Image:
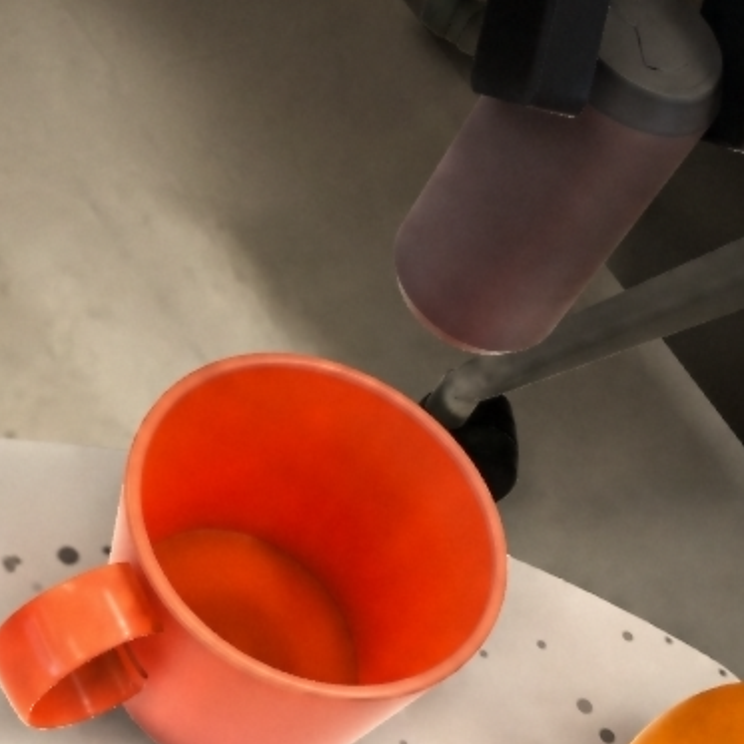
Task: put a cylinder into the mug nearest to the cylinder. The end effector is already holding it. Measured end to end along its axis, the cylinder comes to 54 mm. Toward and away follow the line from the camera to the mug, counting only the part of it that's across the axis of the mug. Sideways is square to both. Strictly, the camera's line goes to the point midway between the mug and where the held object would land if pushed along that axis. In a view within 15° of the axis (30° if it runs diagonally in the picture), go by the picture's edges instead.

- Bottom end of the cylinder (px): (466, 293)
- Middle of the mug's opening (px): (322, 519)
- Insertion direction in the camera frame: [-0.37, 0.48, 0.80]
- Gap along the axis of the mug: 12.2 mm
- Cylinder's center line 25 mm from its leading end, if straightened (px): (540, 181)
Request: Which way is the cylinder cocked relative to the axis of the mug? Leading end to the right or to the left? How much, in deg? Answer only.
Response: 1 degree left
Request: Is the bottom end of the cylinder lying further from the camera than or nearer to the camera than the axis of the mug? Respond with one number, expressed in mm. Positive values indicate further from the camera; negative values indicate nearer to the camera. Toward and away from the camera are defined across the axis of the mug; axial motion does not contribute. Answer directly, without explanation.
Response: 42.5
